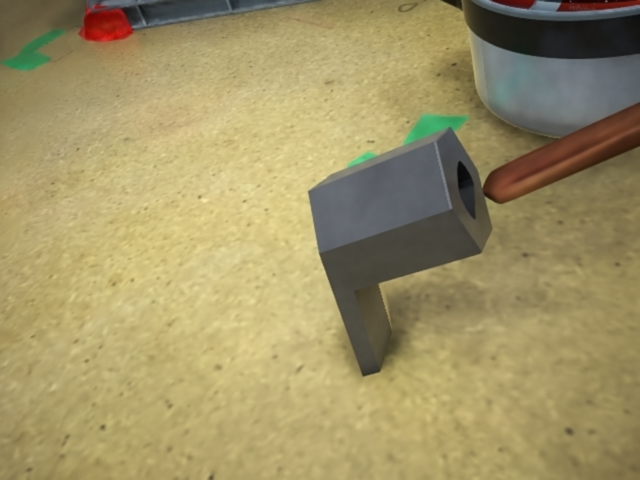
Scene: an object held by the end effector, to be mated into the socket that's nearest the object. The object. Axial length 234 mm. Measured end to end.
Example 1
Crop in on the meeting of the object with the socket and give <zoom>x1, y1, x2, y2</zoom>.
<zoom>420, 100, 610, 290</zoom>
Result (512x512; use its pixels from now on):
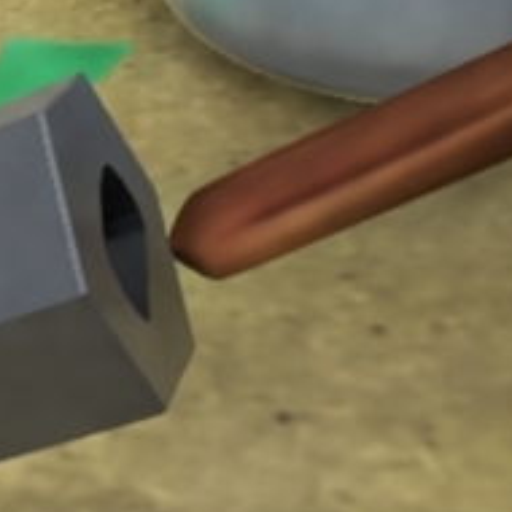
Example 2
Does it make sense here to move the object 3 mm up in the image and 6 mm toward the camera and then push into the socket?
Not yet. Swing the object's rear end 5° down in the image, pivoting on its leading end. Then make that move, and slide it straight in.
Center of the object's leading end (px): (172, 249)
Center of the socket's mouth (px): (124, 236)
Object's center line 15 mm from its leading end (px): (308, 188)
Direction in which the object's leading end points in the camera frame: [-0.78, 0.37, 0.50]
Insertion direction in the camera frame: [-0.83, 0.29, 0.48]
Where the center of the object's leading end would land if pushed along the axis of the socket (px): (149, 257)
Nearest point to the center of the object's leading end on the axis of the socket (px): (148, 228)
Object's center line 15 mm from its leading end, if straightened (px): (314, 201)
